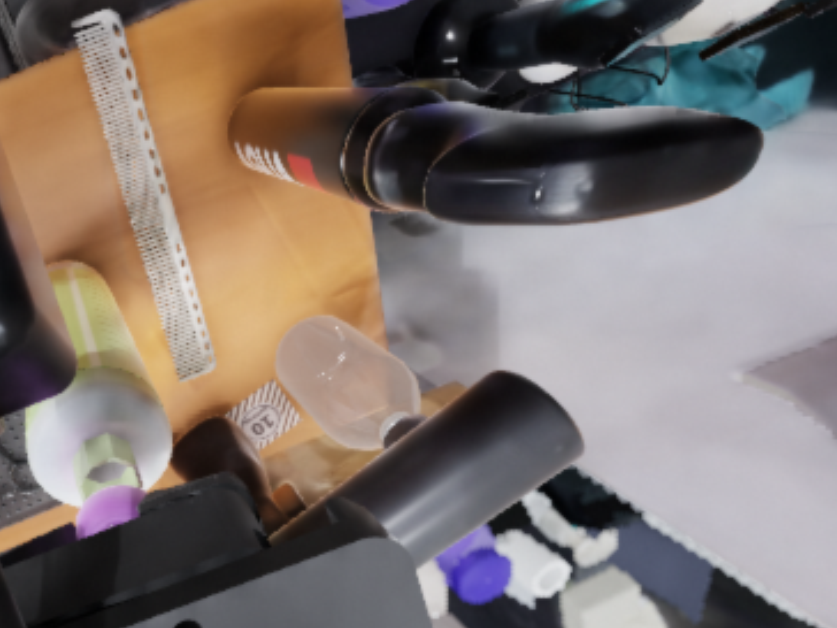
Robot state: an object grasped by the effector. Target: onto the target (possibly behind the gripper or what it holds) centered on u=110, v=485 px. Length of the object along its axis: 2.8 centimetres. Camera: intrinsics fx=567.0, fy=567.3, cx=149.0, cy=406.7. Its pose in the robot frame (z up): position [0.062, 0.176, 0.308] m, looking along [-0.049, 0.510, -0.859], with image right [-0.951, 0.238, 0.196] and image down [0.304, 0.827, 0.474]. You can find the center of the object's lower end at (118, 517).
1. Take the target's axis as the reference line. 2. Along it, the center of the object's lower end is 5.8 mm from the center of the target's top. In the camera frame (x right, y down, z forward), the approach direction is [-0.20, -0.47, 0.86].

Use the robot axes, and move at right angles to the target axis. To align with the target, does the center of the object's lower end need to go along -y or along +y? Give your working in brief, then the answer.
Move right ≈ -0.2 mm, along [-1.00, 0.10, 0.00]
Move farther from the camera ≈ -8.8 mm, along [0.10, 1.00, 0.00]
y: -0.2 × 0.1 + -8.8 × 1.0 = -8.8 mm
Answer: -y
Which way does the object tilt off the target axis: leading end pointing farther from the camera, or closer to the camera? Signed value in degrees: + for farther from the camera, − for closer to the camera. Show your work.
If it were straight, the object would be seen about 40° from end-on
It's seen about 41° from end-on
Its tail end leans 41 - 40 = 1° farther from the camera, so its leading end points closer to the camera
Answer: -1
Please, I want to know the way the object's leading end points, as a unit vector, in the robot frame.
[-0.03, 0.00, -1.00]
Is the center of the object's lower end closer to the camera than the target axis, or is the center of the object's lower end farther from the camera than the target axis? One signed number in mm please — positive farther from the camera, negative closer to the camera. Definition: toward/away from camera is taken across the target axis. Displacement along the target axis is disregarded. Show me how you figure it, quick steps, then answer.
Leading end at (118, 517), target at (110, 485)
Gap along the axis ≈ 5.8 mm
Pushed straight on, it lands at (115, 506)
Its miss has a component of 21.1 px farther from the camera
Scale that way ≈ 2.39 px/mm
Offset = 21.1 / 2.39 = 8.8 mm
Answer: 8.8
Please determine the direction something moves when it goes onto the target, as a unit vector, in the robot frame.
[0.00, 0.00, -1.00]
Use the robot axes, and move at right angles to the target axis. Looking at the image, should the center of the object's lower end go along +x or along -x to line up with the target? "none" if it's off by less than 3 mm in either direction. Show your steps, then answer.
Move right ≈ -0.2 mm, along [-1.00, 0.10, 0.00]
Move farther from the camera ≈ -8.8 mm, along [0.10, 1.00, 0.00]
x: -0.2 × -1.0 + -8.8 × 0.1 = -0.7 mm
Answer: none
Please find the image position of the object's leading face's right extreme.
(159, 507)
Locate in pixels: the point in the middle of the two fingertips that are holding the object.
(119, 525)
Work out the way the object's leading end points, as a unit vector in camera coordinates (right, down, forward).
[-0.17, -0.48, 0.86]
